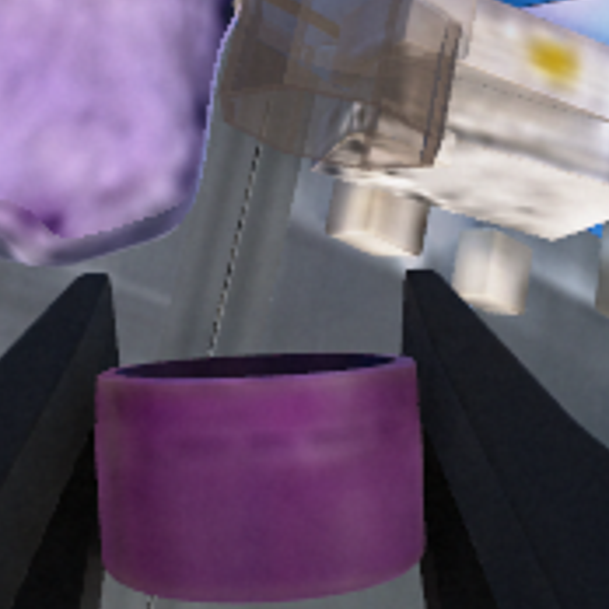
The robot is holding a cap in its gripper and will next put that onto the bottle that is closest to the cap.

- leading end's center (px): (255, 364)
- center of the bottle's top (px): (328, 130)
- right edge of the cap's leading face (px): (416, 357)
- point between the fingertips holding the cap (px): (258, 318)
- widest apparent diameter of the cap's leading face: 324 px
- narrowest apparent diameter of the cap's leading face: 26 px
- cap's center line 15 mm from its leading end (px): (263, 537)
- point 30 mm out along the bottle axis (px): (265, 429)
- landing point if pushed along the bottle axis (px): (309, 118)
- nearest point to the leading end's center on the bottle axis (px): (276, 373)

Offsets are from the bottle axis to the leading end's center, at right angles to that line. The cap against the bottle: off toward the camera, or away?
toward the camera

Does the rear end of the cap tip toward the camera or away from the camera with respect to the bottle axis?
away

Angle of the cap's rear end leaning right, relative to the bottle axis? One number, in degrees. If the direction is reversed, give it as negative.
+15

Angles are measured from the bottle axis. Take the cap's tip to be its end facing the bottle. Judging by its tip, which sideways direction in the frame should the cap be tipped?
Right
